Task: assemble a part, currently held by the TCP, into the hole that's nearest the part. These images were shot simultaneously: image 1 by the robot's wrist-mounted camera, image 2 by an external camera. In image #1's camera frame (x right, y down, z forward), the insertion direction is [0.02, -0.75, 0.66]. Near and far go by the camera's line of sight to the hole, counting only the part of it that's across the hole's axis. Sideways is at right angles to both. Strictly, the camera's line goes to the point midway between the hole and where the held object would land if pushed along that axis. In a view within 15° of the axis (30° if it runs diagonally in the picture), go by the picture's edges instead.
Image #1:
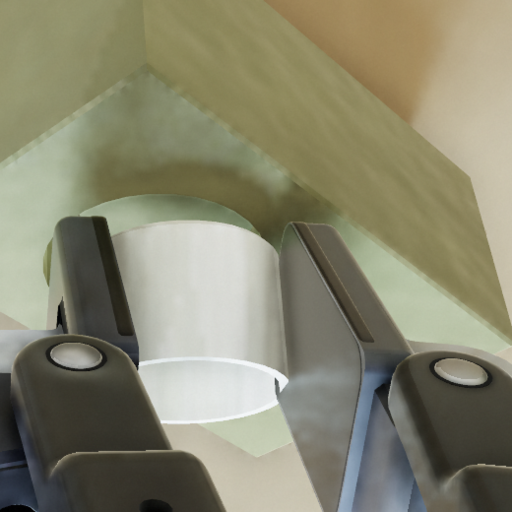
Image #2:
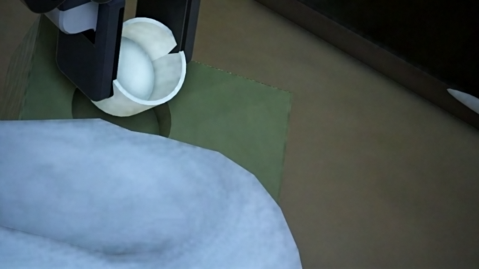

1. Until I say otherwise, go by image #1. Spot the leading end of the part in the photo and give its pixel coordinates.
(179, 259)
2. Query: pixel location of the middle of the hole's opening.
(154, 265)
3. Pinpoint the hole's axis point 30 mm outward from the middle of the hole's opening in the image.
(166, 453)
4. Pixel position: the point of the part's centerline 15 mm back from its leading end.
(185, 366)
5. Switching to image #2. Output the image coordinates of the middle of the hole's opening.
(122, 113)
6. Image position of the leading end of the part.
(117, 74)
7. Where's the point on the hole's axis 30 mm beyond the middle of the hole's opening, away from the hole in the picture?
(157, 73)
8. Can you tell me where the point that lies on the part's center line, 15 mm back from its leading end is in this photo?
(141, 63)
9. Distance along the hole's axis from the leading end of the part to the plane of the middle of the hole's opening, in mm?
7 mm
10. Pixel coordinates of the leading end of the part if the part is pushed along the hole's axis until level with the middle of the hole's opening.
(110, 83)
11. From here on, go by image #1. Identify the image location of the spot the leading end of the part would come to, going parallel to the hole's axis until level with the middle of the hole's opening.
(176, 221)
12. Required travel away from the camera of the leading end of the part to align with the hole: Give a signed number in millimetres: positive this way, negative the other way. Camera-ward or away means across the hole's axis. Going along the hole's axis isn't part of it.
10
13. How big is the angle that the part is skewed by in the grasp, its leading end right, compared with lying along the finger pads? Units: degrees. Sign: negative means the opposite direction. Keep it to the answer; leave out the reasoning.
-1
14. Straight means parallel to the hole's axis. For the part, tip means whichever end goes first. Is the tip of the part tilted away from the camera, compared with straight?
No
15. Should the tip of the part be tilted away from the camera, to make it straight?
Yes
